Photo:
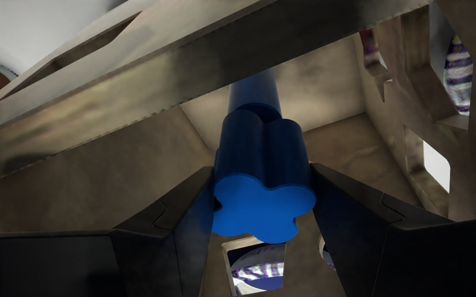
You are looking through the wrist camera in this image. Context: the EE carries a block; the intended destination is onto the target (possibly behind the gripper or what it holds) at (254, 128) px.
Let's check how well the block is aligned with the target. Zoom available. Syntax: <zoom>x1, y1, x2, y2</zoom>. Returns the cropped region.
<zoom>150, 90, 350, 290</zoom>
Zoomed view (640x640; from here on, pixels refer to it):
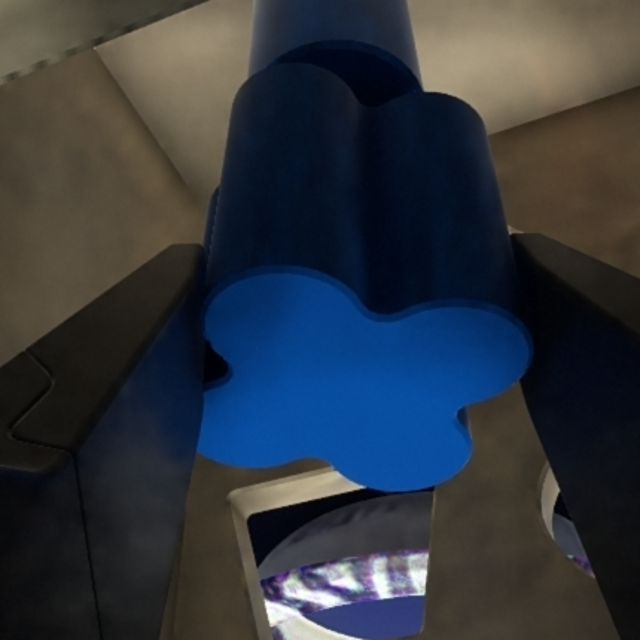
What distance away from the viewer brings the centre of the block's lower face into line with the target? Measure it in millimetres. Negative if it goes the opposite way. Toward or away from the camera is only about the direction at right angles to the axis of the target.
-0.5
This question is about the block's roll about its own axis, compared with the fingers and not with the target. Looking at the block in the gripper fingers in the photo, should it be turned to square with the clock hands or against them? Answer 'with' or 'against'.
against
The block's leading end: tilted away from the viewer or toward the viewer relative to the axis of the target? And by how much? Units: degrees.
away, 0.6°
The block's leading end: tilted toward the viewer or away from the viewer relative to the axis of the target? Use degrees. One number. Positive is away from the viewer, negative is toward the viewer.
0.6
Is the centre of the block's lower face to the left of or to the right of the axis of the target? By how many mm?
right, 0.5 mm
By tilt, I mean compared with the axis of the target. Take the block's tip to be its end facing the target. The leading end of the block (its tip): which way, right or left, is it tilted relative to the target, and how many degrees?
Right, 1.7°
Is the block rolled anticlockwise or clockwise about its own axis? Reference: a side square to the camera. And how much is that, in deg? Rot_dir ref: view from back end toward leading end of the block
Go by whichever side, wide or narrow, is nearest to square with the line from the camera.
clockwise, 15.7°
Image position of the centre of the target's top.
(335, 122)
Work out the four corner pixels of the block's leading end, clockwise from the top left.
(245, 47), (506, 104), (421, 283), (200, 240)
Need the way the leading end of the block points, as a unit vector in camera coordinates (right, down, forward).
[0.04, -0.64, 0.77]
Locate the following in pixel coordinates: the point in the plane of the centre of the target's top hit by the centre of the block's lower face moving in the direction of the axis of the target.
(339, 124)
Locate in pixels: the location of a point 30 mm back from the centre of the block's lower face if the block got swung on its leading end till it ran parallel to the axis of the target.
(351, 333)
